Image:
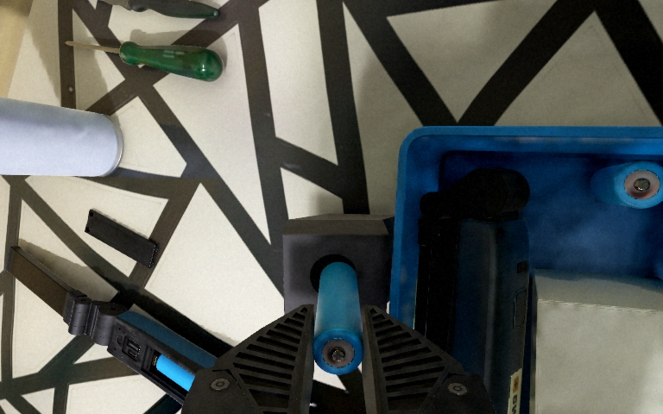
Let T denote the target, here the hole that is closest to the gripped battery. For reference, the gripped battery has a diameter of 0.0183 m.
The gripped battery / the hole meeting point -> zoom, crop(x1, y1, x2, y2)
crop(270, 220, 400, 350)
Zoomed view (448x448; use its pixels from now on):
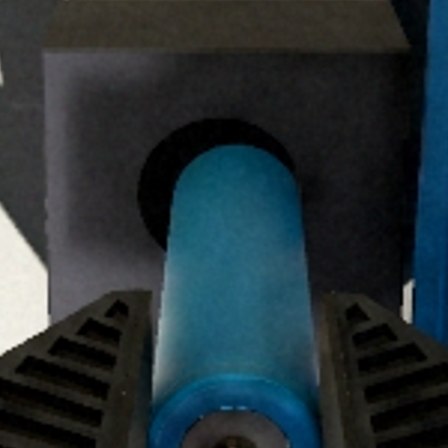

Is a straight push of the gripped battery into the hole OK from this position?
No. Move the gripped battery 2.4 mm to the left. Then push it straight in.
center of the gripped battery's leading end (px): (236, 202)
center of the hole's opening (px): (219, 195)
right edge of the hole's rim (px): (301, 192)
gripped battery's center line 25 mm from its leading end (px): (235, 278)
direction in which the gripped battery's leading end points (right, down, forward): [0.02, -0.24, 0.97]
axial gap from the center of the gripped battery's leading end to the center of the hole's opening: 1.3 mm
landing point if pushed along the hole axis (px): (236, 198)
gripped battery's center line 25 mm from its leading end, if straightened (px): (239, 277)
